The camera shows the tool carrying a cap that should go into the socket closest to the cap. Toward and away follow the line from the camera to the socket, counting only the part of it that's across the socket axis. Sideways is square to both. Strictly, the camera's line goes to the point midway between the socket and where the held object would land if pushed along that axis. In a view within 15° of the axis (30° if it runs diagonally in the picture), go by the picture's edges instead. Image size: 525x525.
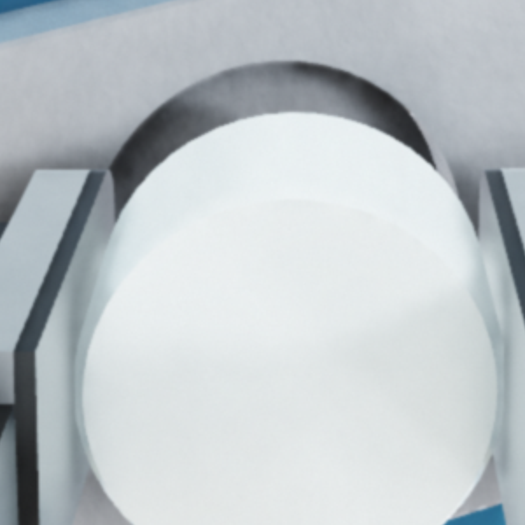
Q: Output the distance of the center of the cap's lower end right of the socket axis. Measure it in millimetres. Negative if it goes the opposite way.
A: -0.2
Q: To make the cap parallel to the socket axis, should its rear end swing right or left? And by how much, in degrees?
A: right, 10°
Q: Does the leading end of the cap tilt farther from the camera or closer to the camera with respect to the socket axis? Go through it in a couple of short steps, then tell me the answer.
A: Leading end at x=293, y=298
10 mm back along its center line: x=292, y=352
If it were straight, that would be at x=307, y=334
The difference has a component of 11.1 px farther from the camera
At about 11.34 px/mm, that's 11.1 / 11.34 = 1.0 mm
Its rear end leans asin(1.0 / 10) = 6° that way, so its leading end points closer to the camera
So: closer
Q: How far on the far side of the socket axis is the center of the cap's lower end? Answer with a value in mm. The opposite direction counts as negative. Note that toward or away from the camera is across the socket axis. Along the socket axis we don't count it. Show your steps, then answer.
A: Leading end at x=293, y=298, socket at x=278, y=252
Gap along the axis ≈ 12.7 mm
Pushed straight in, it lands at x=278, y=257
Its miss has a component of 4.9 px farther from the camera
Scale that way ≈ 9.76 px/mm
Offset = 4.9 / 9.76 = 0.5 mm
So: +0.5
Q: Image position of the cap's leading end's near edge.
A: x=223, y=125
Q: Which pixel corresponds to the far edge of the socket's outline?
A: x=345, y=427
